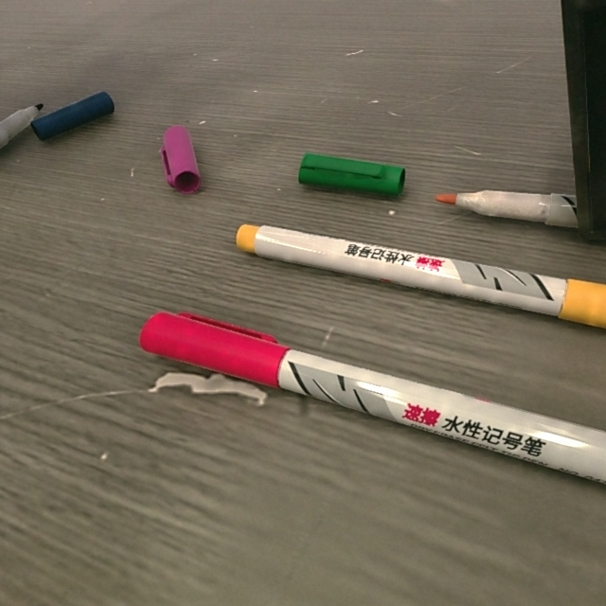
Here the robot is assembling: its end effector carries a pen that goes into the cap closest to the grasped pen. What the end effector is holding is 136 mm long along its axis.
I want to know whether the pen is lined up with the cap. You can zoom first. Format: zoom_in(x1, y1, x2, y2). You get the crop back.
zoom_in(350, 80, 530, 260)
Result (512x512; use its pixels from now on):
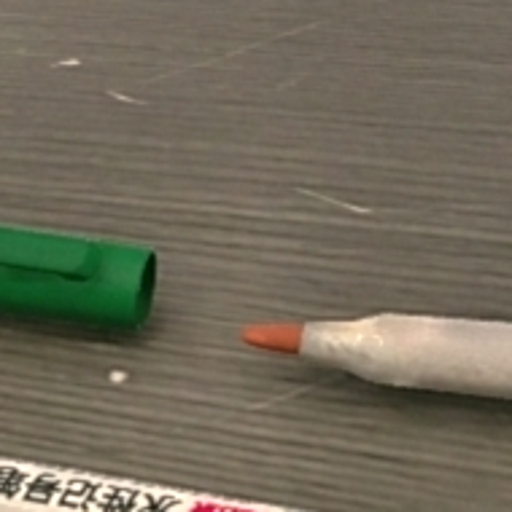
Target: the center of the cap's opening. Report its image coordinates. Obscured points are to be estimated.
(146, 290)
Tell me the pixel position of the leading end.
(241, 334)
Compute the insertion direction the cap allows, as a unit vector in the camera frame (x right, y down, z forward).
[-0.91, -0.22, 0.35]
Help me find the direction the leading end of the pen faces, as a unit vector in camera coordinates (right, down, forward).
[-0.93, -0.17, 0.32]
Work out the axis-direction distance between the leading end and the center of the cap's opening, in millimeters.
13.9 mm
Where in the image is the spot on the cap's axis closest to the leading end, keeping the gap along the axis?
(254, 305)
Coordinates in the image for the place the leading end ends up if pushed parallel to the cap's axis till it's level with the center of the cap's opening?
(130, 318)
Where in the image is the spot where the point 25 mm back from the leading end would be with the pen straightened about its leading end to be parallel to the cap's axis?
(456, 365)
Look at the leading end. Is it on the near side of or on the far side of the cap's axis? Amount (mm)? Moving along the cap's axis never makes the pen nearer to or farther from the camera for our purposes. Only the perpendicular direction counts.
Near side, 6.2 mm
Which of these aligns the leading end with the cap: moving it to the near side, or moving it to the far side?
Far side
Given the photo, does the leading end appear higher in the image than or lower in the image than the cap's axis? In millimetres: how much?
Lower, 3.8 mm
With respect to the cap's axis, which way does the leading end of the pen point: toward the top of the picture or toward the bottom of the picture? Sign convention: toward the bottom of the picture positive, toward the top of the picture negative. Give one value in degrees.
3
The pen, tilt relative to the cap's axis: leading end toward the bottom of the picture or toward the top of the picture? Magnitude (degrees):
Down, 3°
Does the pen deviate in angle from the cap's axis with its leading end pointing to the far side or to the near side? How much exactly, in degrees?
Near side, 3°
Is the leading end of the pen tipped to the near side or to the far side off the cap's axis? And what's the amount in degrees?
Near side, 3°
